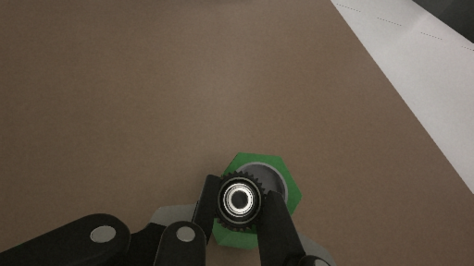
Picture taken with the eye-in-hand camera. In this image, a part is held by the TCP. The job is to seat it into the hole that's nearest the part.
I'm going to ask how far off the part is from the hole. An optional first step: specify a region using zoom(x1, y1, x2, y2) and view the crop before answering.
zoom(160, 106, 320, 266)
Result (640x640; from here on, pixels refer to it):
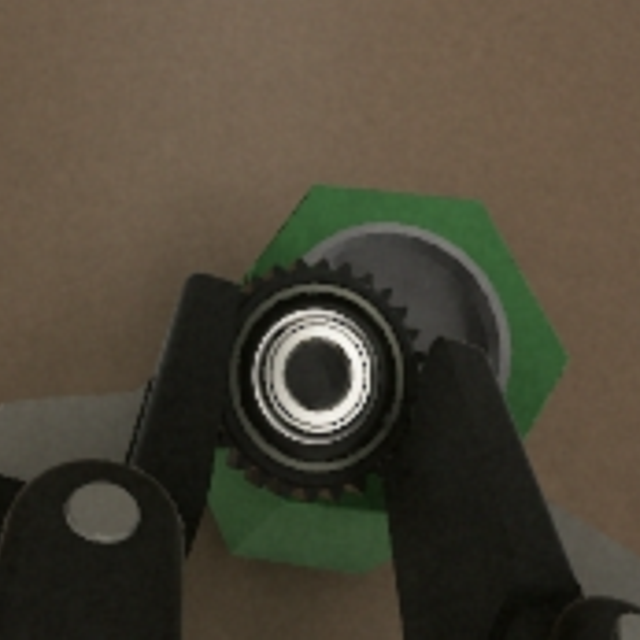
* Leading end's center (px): (299, 378)
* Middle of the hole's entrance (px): (390, 340)
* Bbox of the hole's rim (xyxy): [279, 232, 500, 460]
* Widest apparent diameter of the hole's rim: 230 px
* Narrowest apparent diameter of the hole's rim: 217 px
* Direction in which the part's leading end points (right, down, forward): [-0.20, 0.35, 0.92]
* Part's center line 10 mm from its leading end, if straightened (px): (301, 370)
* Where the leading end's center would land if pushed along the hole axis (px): (299, 380)
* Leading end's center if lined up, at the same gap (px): (392, 337)
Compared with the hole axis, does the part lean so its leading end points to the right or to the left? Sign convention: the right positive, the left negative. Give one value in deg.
-10
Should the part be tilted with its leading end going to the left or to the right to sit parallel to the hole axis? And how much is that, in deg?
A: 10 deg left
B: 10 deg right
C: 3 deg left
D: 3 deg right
B
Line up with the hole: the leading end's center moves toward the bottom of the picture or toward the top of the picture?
Up
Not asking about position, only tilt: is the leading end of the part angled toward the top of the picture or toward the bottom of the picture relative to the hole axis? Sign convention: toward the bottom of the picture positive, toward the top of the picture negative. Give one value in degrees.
-3
